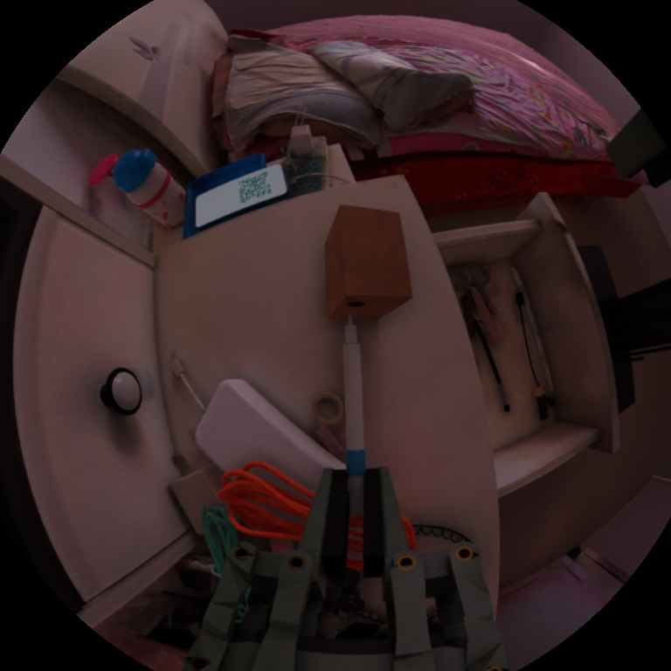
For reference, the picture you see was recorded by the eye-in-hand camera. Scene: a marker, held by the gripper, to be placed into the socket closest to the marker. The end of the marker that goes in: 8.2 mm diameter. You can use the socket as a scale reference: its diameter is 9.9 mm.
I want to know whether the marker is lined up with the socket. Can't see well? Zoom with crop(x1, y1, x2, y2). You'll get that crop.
crop(290, 250, 390, 350)
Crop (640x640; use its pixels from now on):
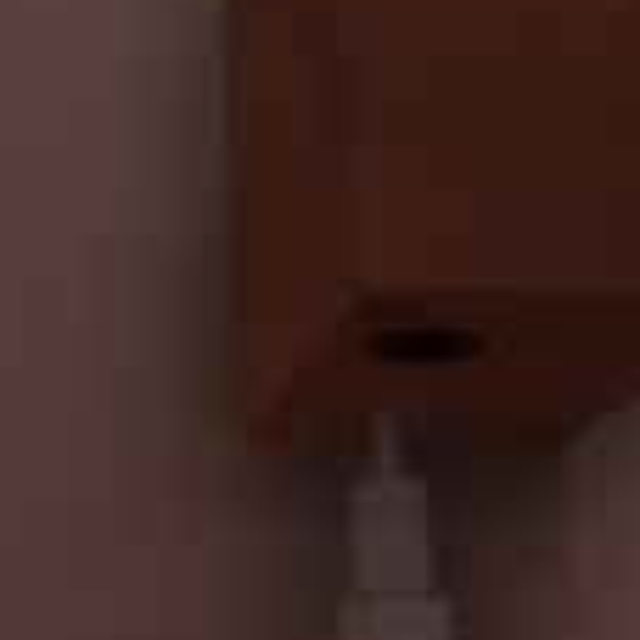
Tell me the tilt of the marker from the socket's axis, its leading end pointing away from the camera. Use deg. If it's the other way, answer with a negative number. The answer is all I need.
3
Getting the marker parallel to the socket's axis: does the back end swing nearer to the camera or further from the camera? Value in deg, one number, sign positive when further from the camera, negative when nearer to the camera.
3
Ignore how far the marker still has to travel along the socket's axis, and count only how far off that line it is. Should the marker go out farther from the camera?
Yes
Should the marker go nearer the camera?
No
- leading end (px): x=384, y=409
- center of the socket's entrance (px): x=423, y=347
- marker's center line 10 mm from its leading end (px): x=390, y=531
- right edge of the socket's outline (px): x=484, y=343
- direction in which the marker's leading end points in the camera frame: [-0.03, -0.98, 0.22]
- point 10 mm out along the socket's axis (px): x=431, y=465
